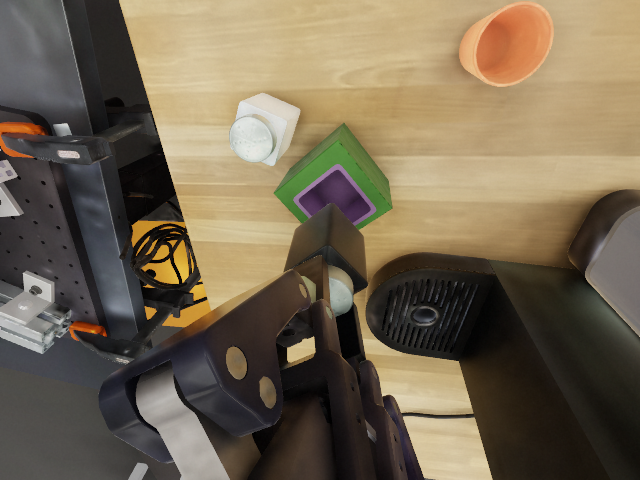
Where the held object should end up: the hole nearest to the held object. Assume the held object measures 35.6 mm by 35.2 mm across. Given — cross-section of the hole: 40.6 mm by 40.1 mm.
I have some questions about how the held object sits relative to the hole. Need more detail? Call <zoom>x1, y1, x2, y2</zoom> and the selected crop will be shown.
<zoom>250, 130, 410, 290</zoom>
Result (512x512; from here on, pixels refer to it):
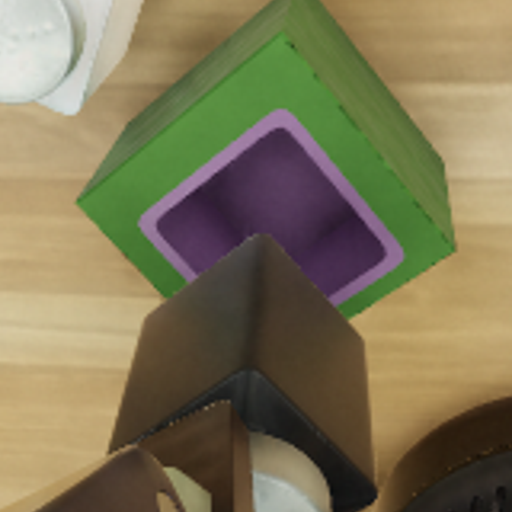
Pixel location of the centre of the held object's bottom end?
(253, 330)
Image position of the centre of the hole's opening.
(269, 239)
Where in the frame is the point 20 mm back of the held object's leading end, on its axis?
(249, 383)
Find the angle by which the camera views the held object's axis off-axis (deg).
32
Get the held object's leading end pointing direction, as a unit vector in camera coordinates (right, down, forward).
[0.07, -0.54, 0.84]
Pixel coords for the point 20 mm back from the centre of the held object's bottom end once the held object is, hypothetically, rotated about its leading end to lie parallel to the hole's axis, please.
(242, 380)
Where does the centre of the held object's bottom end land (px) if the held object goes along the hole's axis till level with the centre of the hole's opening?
(266, 271)
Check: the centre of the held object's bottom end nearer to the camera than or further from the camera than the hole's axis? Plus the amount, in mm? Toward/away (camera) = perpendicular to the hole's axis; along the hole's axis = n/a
8.4 mm further
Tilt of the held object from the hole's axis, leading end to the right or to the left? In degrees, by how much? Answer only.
4° left
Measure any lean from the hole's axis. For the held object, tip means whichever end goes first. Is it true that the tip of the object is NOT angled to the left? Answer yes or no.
no
